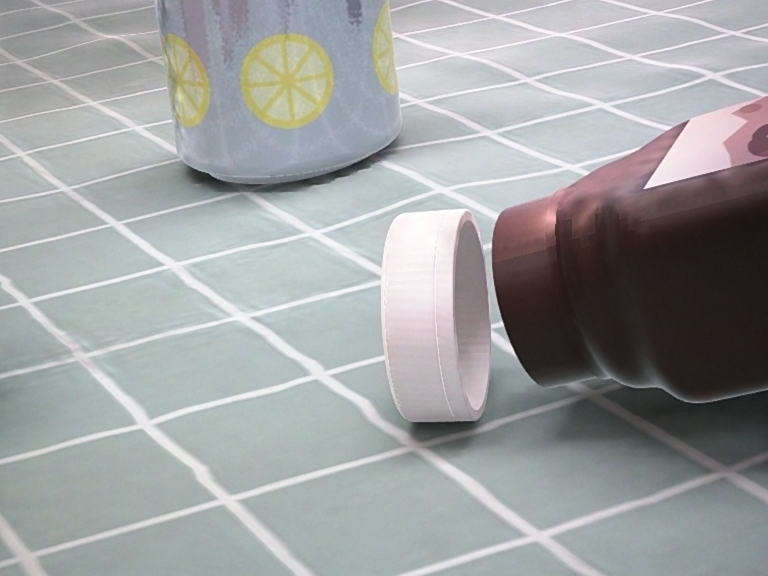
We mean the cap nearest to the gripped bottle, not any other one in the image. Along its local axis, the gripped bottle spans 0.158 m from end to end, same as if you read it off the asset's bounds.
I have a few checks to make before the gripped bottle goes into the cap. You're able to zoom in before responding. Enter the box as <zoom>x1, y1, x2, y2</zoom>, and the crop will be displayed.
<zoom>328, 90, 768, 530</zoom>
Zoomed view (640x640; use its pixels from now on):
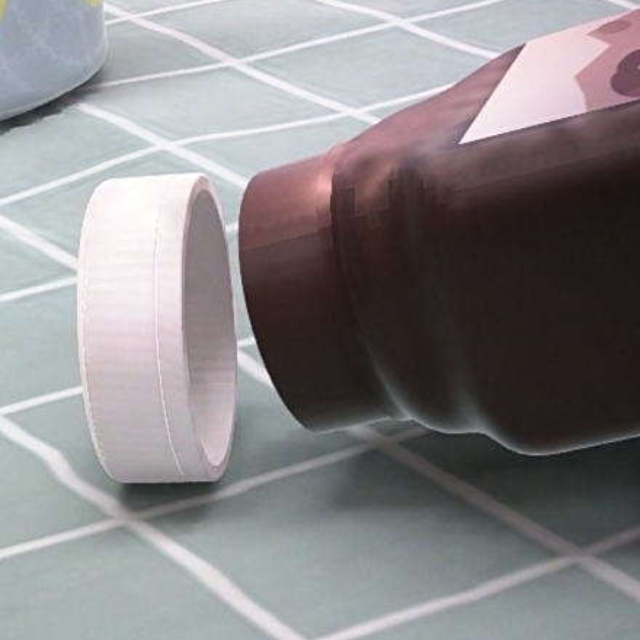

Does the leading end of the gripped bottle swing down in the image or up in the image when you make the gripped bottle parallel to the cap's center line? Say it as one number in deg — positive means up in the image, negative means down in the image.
+10

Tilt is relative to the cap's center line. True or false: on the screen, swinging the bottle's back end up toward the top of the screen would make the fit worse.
True

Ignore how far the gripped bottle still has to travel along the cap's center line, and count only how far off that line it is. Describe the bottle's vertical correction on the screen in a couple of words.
Move it down

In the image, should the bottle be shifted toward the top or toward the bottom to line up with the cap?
Toward the bottom

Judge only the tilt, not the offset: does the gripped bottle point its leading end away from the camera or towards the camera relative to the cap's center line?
Away

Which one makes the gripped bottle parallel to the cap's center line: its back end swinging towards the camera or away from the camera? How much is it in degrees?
Away, 12°
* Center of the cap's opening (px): (210, 327)
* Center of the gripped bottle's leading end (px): (295, 301)
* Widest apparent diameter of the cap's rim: 278 px
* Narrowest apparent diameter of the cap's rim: 50 px
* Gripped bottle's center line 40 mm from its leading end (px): (585, 232)
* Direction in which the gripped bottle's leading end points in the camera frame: [-0.88, 0.22, 0.42]
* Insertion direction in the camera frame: [-0.97, 0.04, 0.22]
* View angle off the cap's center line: 80°
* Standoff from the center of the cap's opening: 11.6 mm
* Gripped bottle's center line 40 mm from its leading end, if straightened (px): (603, 288)
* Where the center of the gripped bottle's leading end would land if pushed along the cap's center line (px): (208, 304)
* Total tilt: 16°
